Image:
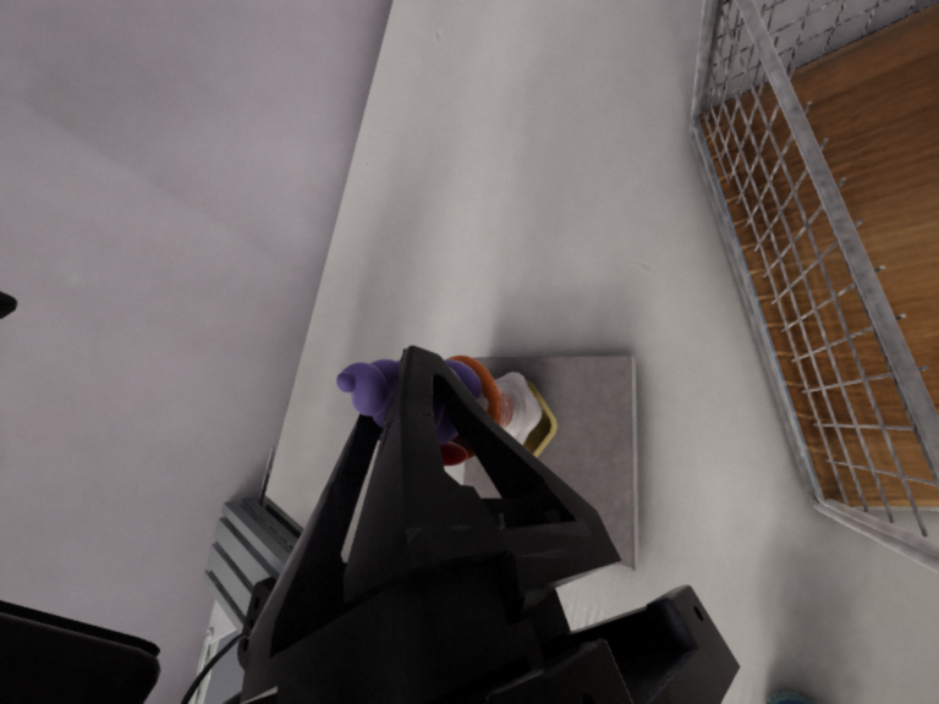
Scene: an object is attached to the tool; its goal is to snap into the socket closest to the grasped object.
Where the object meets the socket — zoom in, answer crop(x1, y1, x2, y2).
crop(210, 260, 550, 600)
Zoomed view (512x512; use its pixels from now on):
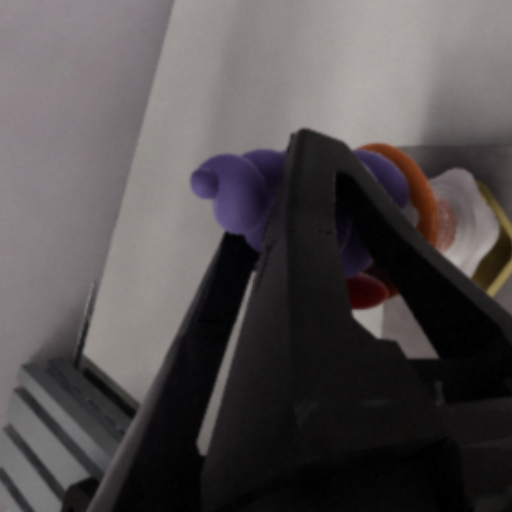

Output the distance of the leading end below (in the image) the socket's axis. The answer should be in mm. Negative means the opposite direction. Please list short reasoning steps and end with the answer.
Leading end at [449, 225], socket at [457, 243]
Gap along the axis ≈ 7.5 mm
Pushed straight in, it lands at [457, 225]
Its miss has a component of 17.5 px up in the image
Scale that way ≈ 2.61 px/mm
Offset = 17.5 / 2.61 = 6.7 mm
Answer: -6.7

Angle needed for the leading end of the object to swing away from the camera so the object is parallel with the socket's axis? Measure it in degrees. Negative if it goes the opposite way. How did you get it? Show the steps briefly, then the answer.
If it were straight, the object would be seen about 24° from end-on
It's seen about 34° from end-on
Its back end leans 34 - 24 = 10° away from the camera, so its leading end points toward the camera
Answer: +10

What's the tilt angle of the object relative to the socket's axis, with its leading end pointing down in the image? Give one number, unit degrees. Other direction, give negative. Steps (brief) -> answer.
Leading end at [449, 225]
50 mm back along its center line: [355, 223]
If it were straight, that would be at [378, 225]
The difference has a component of 3.7 px up in the image
At about 3.43 px/mm, that's 3.7 / 3.43 = 1.1 mm
Its back end leans asin(1.1 / 50) = 1° that way, so its leading end points down in the image
Answer: +1
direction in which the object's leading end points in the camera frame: [0.66, 0.15, 0.74]
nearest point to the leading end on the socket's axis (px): [449, 244]
